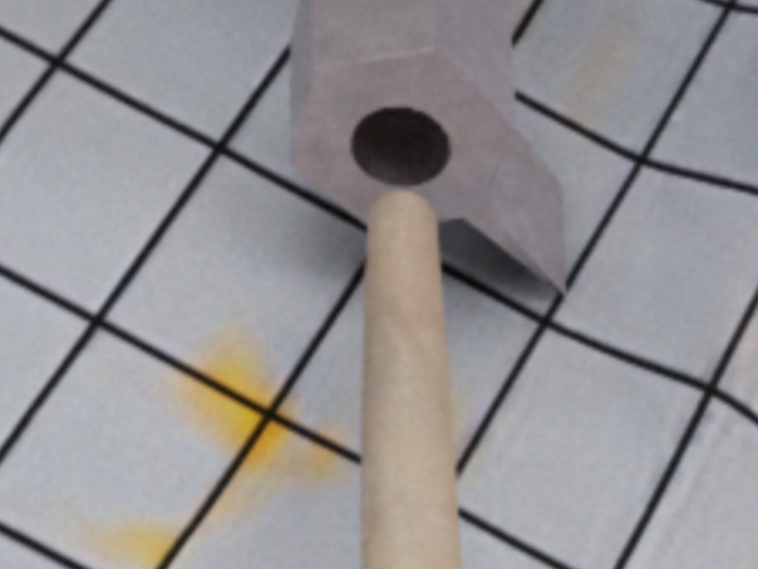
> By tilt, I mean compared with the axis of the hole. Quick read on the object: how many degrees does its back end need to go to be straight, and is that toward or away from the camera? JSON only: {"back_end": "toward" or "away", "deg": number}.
{"back_end": "away", "deg": 14}

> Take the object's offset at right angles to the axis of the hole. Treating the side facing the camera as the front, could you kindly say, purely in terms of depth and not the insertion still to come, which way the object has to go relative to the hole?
Toward the back
